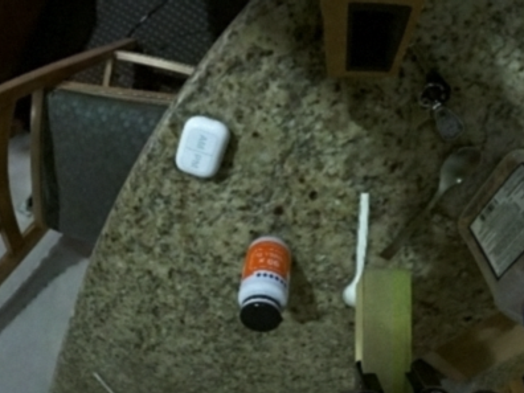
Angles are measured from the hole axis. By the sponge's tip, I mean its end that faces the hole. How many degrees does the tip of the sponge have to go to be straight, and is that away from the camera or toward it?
16°, toward the camera

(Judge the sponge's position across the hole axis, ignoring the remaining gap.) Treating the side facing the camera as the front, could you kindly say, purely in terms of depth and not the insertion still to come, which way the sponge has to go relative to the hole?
Toward the back

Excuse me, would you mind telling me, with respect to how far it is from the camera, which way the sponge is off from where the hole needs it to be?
Too near the camera

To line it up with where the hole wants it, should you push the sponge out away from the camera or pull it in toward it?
Push out

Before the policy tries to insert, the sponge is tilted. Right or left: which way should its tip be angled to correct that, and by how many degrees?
Right, 3 degrees

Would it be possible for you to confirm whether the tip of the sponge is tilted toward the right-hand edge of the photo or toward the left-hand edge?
It is tilted toward the left-hand edge.

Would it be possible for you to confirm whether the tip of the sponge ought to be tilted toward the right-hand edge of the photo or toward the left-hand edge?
It ought to be tilted toward the right-hand edge.
